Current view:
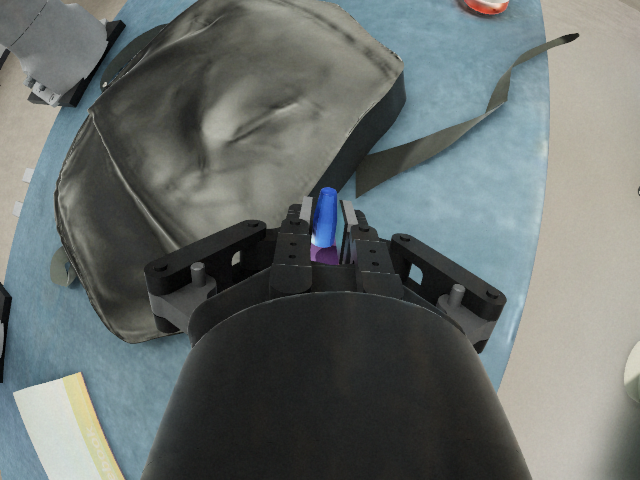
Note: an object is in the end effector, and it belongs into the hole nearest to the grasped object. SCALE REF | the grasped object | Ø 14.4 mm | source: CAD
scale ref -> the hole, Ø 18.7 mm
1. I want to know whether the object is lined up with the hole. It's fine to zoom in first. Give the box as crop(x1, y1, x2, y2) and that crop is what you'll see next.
crop(270, 180, 380, 290)
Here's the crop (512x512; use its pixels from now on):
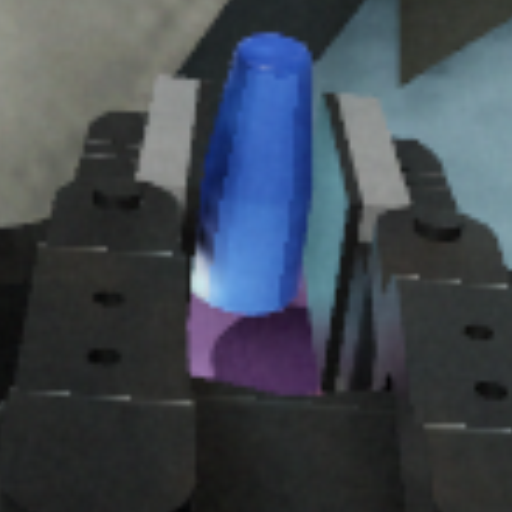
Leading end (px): (243, 281)
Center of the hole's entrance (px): (280, 351)
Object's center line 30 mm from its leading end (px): (271, 75)
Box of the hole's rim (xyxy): [210, 304, 350, 402]
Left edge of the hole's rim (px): (210, 365)
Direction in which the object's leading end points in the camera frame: [-0.10, 0.80, 0.59]
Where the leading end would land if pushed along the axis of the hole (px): (258, 353)
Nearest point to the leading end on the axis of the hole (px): (266, 279)

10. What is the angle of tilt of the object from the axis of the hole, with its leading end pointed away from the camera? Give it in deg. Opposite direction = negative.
-1.9

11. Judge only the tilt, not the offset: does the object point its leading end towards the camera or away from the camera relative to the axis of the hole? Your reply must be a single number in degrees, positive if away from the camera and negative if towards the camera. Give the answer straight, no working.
-1.9

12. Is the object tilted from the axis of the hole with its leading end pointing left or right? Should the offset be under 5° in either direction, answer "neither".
Left

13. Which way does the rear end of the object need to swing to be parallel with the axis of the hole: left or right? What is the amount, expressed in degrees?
Left, 15.5°

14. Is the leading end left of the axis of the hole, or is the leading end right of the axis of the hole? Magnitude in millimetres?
Left, 2.9 mm

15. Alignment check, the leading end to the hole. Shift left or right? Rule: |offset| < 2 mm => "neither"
Right

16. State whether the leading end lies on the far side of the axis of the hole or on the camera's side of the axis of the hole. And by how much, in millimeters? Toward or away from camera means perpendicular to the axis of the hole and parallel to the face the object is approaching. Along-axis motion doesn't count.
Far side, 0.4 mm
